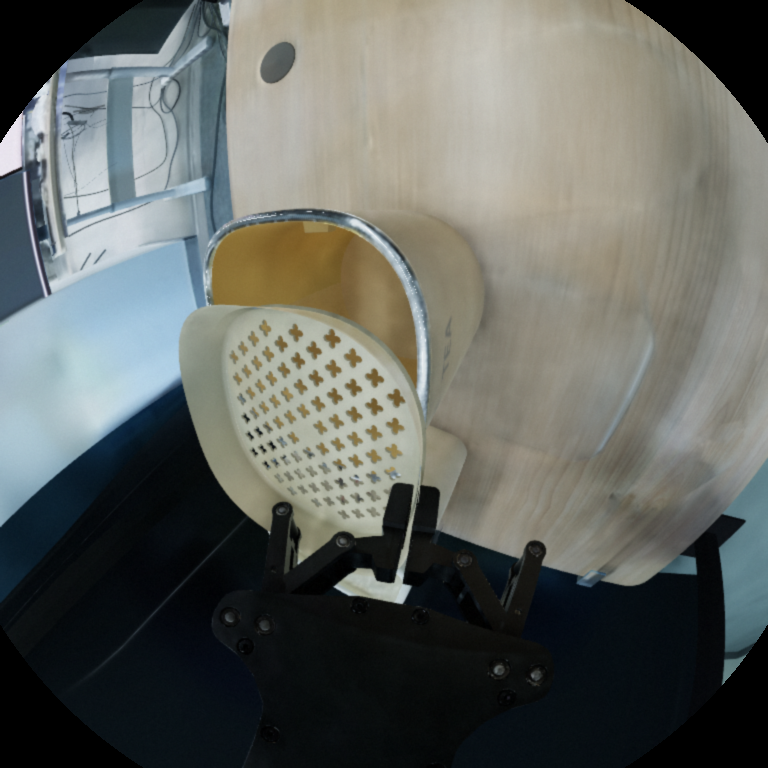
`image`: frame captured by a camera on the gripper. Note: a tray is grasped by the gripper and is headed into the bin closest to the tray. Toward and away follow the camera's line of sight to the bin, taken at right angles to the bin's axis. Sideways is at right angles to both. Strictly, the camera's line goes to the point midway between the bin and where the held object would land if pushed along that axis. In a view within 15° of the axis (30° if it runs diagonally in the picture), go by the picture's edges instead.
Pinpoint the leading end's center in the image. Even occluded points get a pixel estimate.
[308, 431]
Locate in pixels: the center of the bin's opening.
[290, 362]
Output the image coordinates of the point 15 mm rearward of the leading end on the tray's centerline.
[288, 447]
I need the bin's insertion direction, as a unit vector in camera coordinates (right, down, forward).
[0.48, -0.50, 0.72]
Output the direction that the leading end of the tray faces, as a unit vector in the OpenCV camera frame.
[0.43, -0.39, 0.81]
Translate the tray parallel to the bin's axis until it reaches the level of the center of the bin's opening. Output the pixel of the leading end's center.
[323, 416]
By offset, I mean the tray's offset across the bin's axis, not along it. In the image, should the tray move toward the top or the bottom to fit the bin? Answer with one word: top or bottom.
top
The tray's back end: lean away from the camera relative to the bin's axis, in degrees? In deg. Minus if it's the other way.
-8
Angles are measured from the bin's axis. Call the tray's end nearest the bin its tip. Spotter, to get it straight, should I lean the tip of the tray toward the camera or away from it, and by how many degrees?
Toward the camera, 8°
